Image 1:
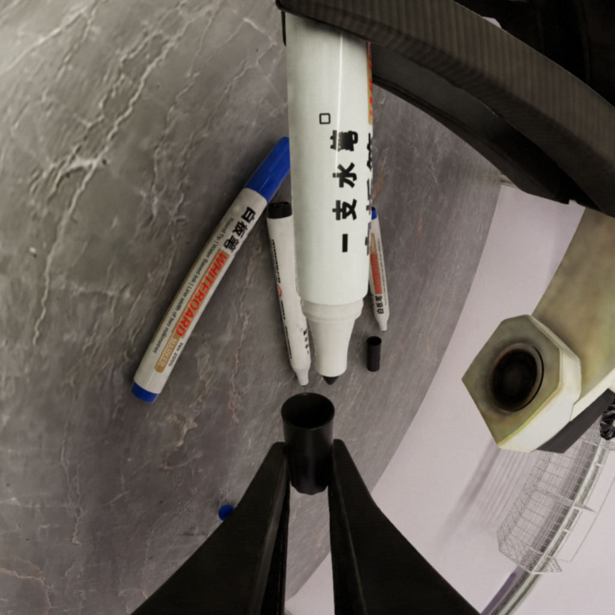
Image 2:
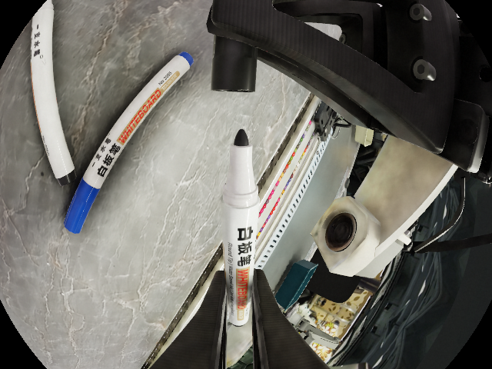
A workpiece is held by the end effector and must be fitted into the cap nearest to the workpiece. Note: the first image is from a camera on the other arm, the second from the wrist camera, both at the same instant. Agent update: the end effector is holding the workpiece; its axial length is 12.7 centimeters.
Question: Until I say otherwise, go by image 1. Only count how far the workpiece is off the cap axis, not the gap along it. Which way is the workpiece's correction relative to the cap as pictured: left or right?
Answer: Left

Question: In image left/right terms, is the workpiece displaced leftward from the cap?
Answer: No

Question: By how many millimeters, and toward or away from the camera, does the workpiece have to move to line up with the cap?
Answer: 3.1 mm away from the camera.

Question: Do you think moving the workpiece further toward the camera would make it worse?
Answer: Yes

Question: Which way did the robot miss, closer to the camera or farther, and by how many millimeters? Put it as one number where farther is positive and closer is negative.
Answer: -3.1 mm

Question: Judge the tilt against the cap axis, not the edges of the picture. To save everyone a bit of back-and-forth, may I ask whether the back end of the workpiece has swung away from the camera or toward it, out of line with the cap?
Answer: Toward

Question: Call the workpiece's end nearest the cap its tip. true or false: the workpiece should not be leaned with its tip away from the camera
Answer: true
